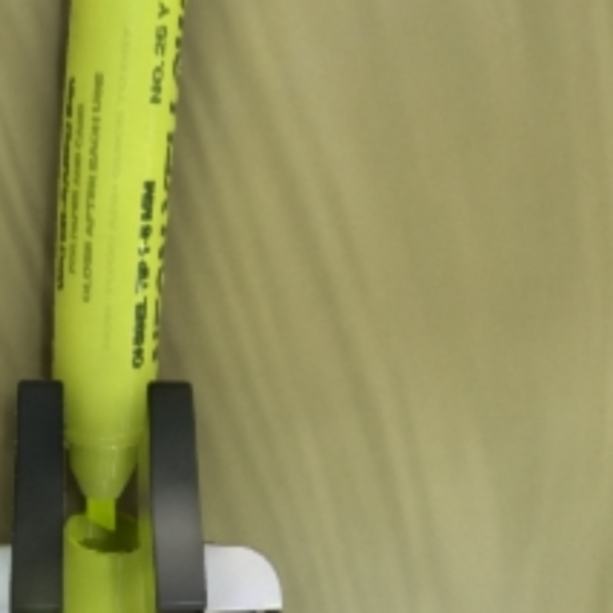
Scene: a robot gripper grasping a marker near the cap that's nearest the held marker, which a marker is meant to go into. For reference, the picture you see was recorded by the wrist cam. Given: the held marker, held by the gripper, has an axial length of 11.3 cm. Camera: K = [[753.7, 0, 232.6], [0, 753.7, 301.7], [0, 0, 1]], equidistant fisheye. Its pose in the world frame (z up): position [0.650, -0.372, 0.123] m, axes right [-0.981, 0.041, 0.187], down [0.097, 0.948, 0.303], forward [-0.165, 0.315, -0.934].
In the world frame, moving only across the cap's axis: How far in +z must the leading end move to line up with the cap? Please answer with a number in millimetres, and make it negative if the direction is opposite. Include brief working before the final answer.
Move right ≈ -0.1 mm, along [-0.98, 0.20, 0.09]
Move away from the camera ≈ 0.1 mm, along [-0.09, 0.02, -1.00]
z: -0.1 × 0.09 + 0.1 × -1.0 = -0.1 mm
So: -0.1

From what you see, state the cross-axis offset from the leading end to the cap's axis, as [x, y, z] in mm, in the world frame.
[0.1, 0.0, -0.1]

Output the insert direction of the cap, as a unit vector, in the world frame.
[0.20, 0.98, 0.00]

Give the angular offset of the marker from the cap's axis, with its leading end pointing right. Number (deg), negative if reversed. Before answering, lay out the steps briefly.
Leading end at (106, 527)
50 mm back along its center line: (116, 253)
If it were straight, that would be at (136, 255)
The difference has a component of 20.0 px left
At about 6.42 px/mm, that's 20.0 / 6.42 = 3.1 mm
Its rear end leans asin(3.1 / 50) = 4° that way, so its leading end points right
So: 4

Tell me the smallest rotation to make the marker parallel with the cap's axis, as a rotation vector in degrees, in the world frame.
[-1, 0, -4]
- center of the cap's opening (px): (105, 531)
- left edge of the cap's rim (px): (69, 527)
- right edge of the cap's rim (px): (141, 535)
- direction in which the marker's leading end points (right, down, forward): [-0.09, 0.96, 0.27]
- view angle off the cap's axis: 56°
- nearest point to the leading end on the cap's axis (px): (105, 527)
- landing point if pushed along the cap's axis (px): (105, 531)
